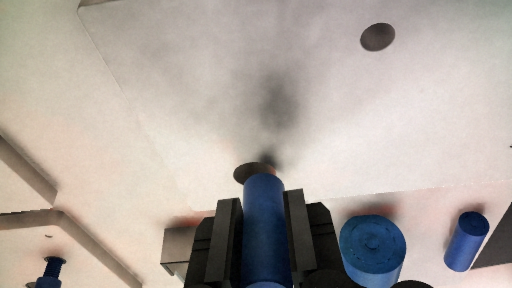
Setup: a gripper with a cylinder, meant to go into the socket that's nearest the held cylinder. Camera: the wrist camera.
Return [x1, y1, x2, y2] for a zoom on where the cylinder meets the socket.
[170, 88, 370, 288]
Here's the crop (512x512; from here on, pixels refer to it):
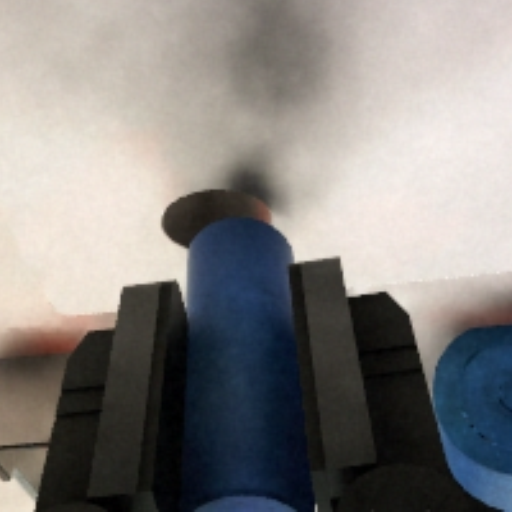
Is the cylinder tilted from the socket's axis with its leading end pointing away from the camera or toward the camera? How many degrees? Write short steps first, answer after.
If it were straight, the cylinder would be seen about 58° from end-on
It's seen about 39° from end-on
Its back end leans 58 - 39 = 19° toward the camera, so its leading end points away from the camera
Final answer: away, 19°
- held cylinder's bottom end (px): x=240, y=257
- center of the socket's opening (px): x=216, y=222
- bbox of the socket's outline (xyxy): [161, 190, 271, 252]
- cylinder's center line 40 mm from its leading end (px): x=244, y=471
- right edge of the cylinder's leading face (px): x=294, y=256
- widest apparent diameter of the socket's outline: 110 px
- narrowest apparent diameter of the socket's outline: 61 px
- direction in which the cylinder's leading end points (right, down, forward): [0.01, -0.54, 0.84]
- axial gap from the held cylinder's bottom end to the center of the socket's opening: 6.0 mm
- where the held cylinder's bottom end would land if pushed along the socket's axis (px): x=239, y=224
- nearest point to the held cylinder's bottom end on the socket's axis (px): x=217, y=256
